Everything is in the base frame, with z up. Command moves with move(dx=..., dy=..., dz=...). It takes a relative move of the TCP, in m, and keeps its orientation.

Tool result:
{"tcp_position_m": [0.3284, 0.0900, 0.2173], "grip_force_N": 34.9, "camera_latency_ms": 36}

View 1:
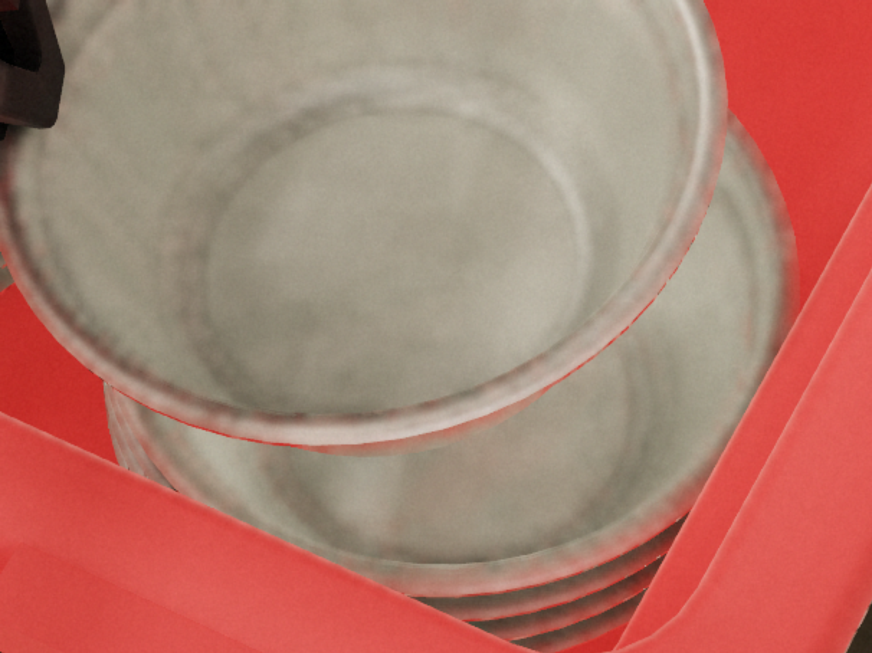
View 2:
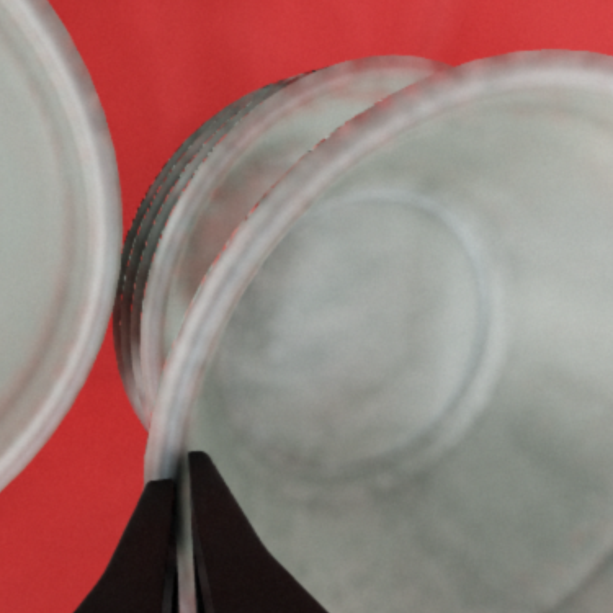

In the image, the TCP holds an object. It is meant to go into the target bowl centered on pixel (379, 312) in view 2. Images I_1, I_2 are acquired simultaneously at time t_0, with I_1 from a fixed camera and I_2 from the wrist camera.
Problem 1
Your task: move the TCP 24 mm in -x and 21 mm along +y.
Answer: move(dx=-0.0240, dy=0.0210, dz=0.0000)

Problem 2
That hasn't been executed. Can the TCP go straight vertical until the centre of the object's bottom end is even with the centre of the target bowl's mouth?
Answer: move(dx=0.0000, dy=0.0000, dz=-0.0060)

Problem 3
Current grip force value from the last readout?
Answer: 34.9 N
